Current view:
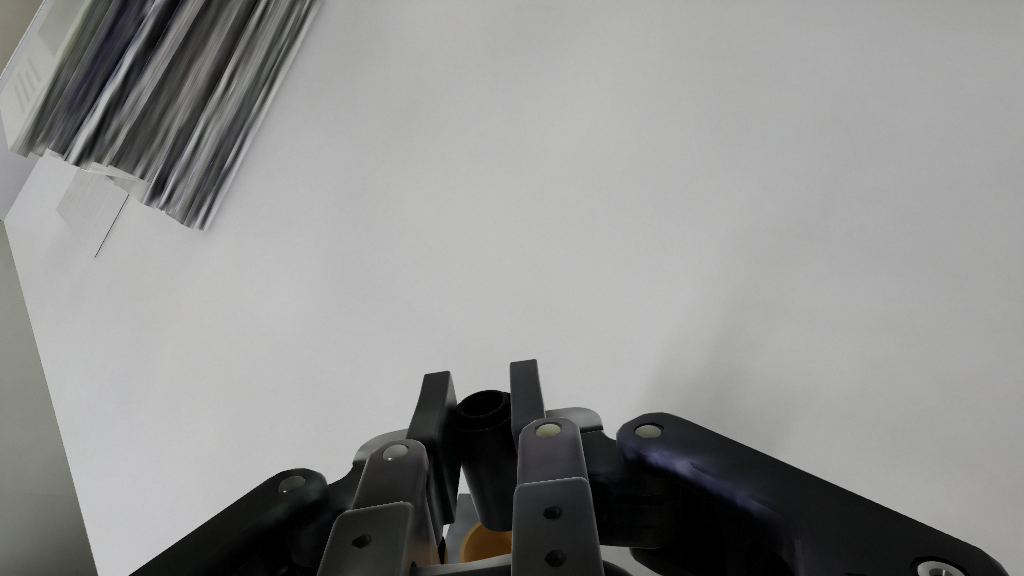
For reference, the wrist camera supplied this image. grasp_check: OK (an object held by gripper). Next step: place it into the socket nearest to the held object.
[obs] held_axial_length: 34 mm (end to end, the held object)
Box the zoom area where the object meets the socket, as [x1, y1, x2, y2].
[370, 276, 670, 576]
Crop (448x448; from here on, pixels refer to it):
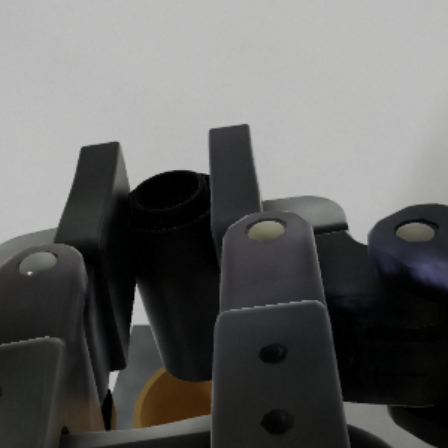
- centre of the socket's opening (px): (196, 406)
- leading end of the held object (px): (206, 350)
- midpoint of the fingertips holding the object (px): (173, 186)
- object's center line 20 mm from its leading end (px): (184, 257)
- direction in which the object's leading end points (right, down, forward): [0.19, 0.94, 0.30]
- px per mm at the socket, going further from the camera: 4.4
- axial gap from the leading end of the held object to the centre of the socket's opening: 14 mm
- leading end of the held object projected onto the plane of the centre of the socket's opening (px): (219, 401)
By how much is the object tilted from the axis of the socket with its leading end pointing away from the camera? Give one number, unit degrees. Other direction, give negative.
-11.0
